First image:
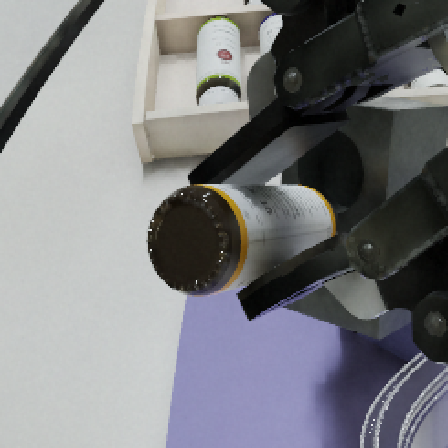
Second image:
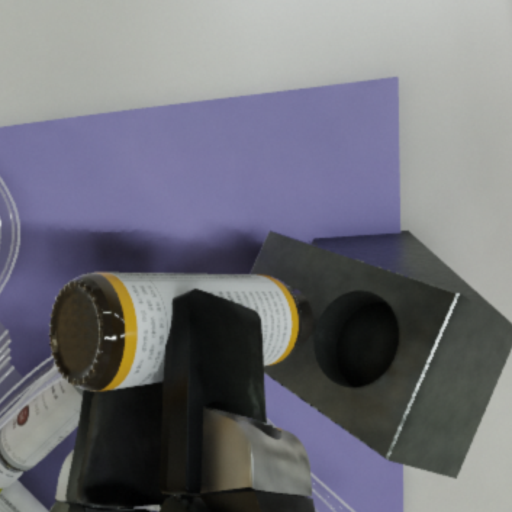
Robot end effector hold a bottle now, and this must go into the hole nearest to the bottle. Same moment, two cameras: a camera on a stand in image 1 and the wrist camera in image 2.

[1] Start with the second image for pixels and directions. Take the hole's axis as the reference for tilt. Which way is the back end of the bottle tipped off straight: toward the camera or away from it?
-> The back end is tipped toward the camera.
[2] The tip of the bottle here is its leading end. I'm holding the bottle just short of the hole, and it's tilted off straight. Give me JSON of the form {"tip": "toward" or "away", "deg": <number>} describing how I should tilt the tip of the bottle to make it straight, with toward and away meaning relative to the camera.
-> {"tip": "toward", "deg": 10.4}
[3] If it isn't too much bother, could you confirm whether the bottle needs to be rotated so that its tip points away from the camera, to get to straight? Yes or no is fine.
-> No
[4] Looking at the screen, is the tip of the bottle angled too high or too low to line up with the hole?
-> Too high
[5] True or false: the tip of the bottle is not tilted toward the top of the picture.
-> False
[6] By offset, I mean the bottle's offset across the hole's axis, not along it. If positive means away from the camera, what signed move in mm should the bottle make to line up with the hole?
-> -14.9 mm
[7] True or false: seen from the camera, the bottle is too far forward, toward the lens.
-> False
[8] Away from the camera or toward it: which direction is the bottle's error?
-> Away from the camera.
